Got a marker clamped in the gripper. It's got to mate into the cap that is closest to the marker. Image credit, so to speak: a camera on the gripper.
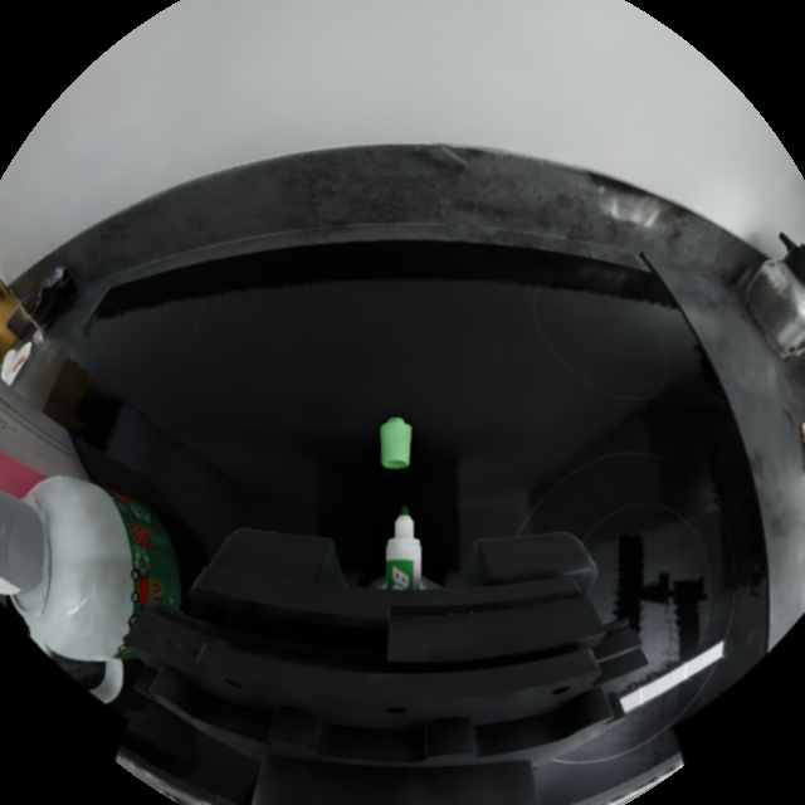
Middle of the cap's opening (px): (395, 464)
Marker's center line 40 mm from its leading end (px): (403, 580)
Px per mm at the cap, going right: 1.7
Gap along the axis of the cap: 25.5 mm
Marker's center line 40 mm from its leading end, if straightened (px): (404, 580)
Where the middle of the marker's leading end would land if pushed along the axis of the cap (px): (404, 460)
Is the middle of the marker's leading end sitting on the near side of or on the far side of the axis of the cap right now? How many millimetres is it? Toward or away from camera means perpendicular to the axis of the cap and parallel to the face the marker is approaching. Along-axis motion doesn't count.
Hard to tell from this view: probably between 12.0 mm to the near side and 2.0 mm to the near side. I'd look again from closer, or from another side.
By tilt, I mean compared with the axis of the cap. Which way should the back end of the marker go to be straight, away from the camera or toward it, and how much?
Away from the camera, 5 degrees.
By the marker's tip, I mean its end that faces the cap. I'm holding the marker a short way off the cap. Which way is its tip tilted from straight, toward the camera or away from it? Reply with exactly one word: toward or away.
away
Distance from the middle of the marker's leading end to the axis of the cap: 8.2 mm
